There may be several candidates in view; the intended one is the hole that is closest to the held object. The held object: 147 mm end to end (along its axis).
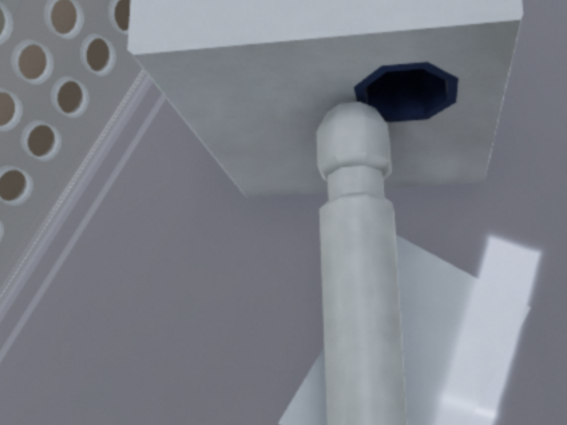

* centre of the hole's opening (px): (406, 94)
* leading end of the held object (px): (352, 114)
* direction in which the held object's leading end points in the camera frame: [-0.05, -0.98, 0.19]
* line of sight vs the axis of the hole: 58 deg
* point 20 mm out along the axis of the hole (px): (412, 206)
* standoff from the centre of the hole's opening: 2 mm
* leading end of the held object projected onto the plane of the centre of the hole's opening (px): (352, 105)
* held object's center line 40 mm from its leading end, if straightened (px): (359, 343)

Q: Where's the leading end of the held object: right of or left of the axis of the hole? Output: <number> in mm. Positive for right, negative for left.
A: -9

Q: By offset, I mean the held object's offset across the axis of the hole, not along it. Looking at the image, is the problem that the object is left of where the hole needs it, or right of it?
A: It's left of it.

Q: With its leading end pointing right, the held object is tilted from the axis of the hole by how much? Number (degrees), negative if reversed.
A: -1

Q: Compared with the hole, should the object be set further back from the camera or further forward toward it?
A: Further forward

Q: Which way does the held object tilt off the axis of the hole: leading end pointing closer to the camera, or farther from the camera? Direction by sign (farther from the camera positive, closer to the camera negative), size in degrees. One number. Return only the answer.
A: -1
